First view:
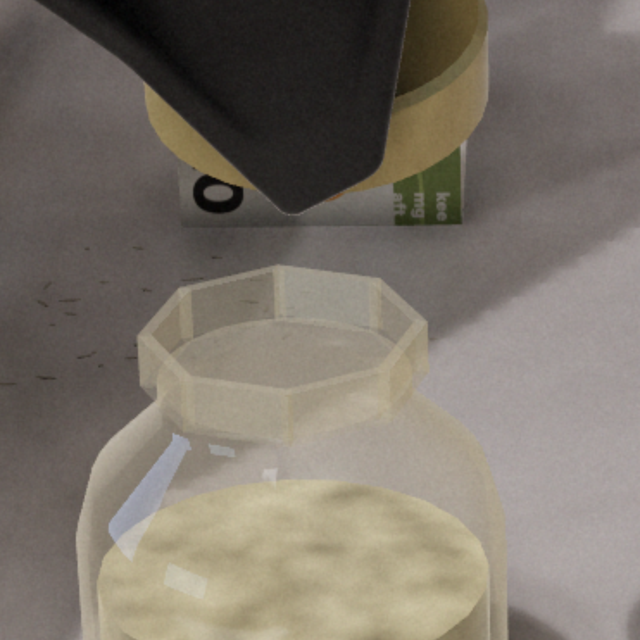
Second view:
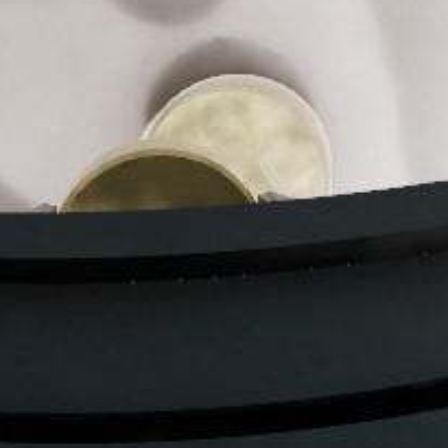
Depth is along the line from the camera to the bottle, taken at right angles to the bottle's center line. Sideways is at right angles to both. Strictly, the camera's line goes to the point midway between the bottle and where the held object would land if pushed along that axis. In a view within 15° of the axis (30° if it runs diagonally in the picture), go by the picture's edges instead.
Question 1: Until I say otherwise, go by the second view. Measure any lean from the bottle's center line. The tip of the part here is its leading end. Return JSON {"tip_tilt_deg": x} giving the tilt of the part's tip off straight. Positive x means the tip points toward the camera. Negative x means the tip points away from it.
{"tip_tilt_deg": -6}

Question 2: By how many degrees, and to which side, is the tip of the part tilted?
10° to the left

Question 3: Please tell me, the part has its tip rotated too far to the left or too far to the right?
Too far to the left.

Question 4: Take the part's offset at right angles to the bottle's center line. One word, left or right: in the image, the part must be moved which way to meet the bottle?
right

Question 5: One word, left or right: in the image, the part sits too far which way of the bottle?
left

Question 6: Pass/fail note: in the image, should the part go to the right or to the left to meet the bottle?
To the right
